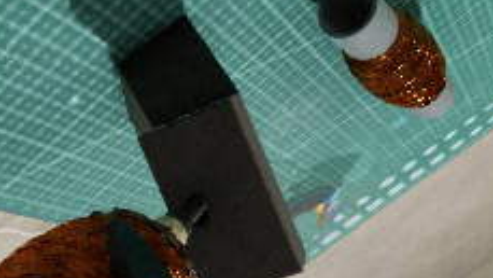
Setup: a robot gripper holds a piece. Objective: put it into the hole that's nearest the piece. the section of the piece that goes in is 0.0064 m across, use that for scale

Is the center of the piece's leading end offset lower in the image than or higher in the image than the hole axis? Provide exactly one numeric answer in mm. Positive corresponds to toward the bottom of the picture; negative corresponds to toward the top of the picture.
-5.1

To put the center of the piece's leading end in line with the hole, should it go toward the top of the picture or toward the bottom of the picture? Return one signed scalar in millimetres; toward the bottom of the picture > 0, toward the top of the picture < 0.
+5.1

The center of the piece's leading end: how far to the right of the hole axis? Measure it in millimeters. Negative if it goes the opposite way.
+0.7

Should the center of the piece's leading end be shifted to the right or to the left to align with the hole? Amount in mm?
left, 0.7 mm

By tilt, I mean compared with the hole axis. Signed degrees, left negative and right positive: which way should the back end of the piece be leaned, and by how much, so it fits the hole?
+3°

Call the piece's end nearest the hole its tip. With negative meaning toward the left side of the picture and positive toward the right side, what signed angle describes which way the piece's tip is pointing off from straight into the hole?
+3°

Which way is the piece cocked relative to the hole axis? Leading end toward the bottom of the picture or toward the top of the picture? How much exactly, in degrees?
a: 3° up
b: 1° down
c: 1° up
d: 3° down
a
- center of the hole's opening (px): [197, 215]
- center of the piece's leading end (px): [198, 201]
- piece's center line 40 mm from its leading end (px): [157, 245]
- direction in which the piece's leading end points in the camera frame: [0.29, -0.23, 0.93]
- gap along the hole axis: 1.7 mm
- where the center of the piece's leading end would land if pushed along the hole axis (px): [199, 200]
